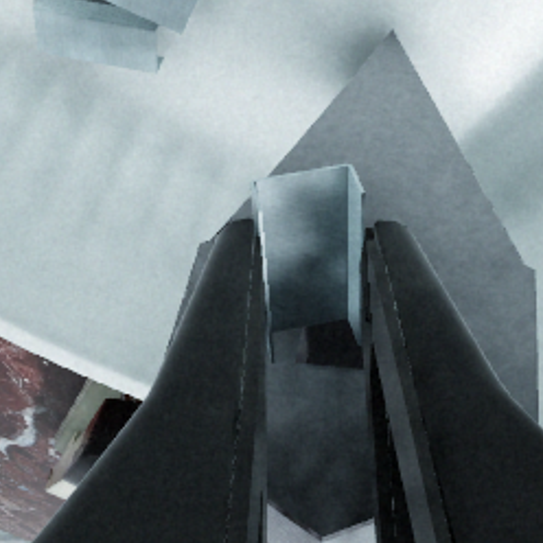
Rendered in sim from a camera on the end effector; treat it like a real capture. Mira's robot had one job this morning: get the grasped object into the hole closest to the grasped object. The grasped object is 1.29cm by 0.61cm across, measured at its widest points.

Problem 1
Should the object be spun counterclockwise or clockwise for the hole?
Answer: Clockwise
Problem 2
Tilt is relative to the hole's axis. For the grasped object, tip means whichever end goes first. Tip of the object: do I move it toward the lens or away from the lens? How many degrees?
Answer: Away from the lens, 9.7°
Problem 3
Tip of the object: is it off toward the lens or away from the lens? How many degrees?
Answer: Toward the lens, 9.7°
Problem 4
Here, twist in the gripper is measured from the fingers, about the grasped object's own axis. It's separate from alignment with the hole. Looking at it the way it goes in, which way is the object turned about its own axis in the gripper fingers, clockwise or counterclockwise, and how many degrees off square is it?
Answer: 10.9° counterclockwise
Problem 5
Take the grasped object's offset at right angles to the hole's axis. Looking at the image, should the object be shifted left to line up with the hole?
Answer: No
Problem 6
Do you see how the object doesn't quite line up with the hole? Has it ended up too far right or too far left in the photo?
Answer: It's ended up too far left.
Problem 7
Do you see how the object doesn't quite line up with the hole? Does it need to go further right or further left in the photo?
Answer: It needs to go further right.
